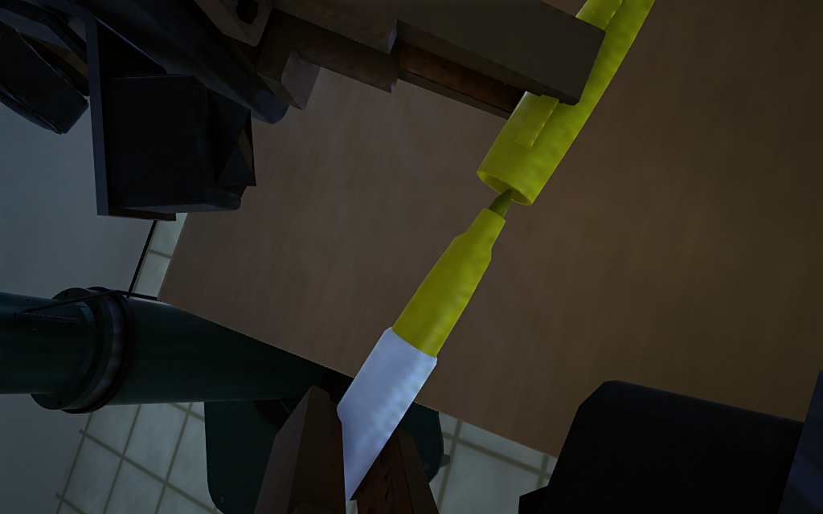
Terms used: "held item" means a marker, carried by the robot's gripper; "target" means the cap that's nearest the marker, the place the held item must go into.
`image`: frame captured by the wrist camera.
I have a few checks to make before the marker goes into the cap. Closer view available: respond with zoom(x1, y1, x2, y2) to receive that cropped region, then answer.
zoom(420, 130, 590, 300)
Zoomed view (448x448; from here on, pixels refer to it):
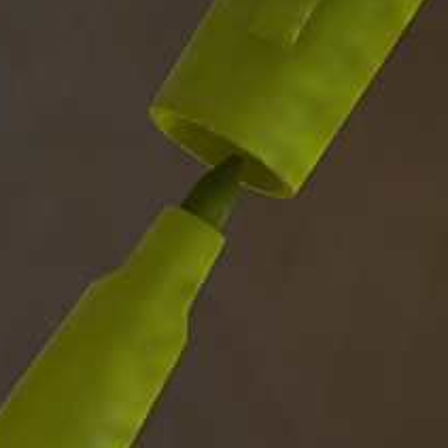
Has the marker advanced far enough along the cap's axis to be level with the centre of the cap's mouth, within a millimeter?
yes
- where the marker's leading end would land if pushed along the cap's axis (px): [239, 154]
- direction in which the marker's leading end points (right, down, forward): [0.54, -0.84, 0.02]
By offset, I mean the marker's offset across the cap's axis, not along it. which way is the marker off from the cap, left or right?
right
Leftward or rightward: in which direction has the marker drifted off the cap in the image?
Rightward
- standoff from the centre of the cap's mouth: 0.2 mm
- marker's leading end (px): [238, 156]
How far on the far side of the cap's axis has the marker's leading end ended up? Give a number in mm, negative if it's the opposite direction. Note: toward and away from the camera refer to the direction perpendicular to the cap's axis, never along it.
-3.5
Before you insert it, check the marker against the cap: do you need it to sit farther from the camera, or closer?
Farther
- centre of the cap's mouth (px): [220, 154]
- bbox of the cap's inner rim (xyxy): [157, 113, 284, 193]
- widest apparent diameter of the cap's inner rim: 148 px
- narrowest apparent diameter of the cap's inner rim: 30 px
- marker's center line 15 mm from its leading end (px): [131, 323]
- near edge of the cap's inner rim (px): [228, 140]
